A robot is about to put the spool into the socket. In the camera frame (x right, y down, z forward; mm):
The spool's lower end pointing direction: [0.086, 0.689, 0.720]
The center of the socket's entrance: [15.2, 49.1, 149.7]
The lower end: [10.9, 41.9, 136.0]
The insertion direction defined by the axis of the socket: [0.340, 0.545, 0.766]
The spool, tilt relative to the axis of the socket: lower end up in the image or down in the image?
Down

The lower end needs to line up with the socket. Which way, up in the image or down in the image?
Up

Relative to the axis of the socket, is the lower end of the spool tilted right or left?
Left

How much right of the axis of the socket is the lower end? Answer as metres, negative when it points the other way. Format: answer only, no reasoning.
0.0012
